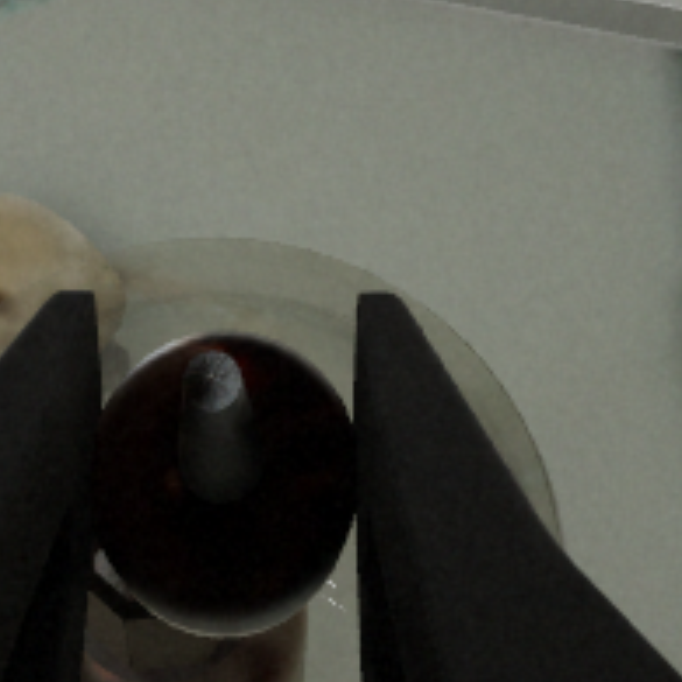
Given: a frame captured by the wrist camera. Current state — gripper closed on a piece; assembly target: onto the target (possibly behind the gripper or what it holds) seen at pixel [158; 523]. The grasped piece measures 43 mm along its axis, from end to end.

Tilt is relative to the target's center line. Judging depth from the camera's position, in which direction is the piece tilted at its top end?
Toward the camera's position

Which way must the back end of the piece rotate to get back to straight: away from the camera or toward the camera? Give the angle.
Away from the camera, 17°

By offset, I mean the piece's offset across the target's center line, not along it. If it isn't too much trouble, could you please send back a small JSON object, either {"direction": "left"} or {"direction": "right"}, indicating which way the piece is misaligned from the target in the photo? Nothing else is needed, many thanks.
{"direction": "right"}

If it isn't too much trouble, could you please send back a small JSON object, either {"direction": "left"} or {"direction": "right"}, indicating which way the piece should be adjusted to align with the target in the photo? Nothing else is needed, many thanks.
{"direction": "left"}

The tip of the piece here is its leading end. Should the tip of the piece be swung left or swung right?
It should be swung left.

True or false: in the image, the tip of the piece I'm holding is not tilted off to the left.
True

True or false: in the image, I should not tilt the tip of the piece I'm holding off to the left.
False
